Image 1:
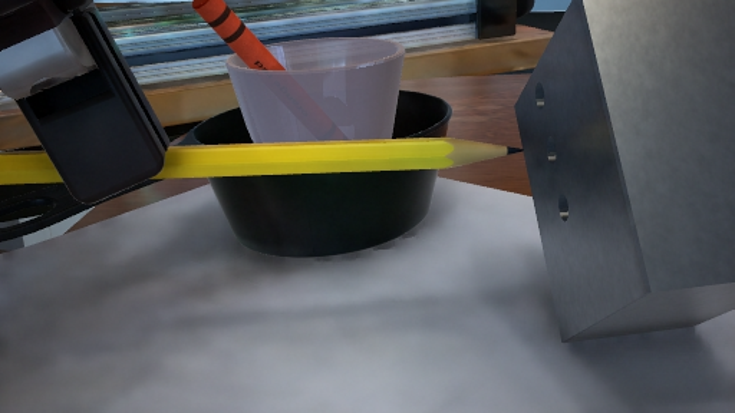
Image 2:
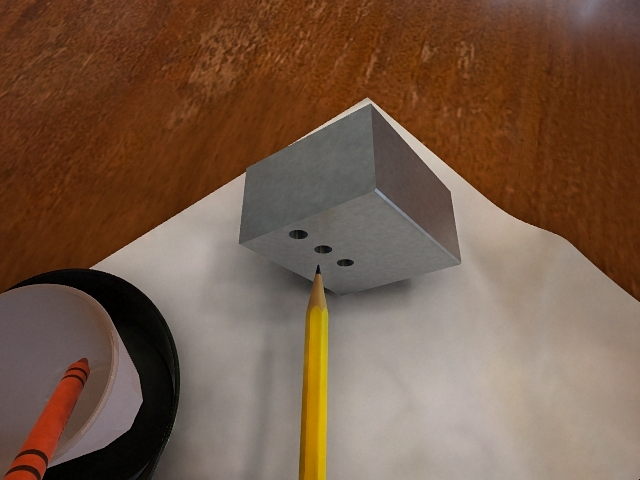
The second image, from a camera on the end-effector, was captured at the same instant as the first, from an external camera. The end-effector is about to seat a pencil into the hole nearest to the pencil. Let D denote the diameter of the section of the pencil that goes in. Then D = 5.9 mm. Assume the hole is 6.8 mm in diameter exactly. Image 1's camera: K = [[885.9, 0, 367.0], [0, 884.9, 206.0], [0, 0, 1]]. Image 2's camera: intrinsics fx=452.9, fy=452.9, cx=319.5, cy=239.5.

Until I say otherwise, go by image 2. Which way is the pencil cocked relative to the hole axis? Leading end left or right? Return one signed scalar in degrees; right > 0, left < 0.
+1
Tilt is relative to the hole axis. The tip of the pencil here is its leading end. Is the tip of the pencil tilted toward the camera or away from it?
away
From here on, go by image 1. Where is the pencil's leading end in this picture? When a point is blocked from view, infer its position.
x=523, y=150
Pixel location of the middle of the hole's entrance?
x=551, y=150
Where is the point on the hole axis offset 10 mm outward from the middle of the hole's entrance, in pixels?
x=511, y=154
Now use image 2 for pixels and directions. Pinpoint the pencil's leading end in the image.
x=318, y=264
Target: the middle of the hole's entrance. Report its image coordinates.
x=323, y=249
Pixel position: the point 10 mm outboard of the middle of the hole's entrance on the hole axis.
x=323, y=274
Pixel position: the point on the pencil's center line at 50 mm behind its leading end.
x=314, y=406
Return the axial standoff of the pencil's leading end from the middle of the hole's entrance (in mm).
6.3 mm
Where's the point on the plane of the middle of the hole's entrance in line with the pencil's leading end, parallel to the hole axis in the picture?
x=318, y=249
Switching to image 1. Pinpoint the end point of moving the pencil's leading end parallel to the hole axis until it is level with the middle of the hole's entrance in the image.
x=549, y=147
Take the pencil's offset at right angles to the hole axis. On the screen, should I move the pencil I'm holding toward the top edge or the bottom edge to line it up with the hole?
bottom
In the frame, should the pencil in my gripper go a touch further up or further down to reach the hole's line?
down
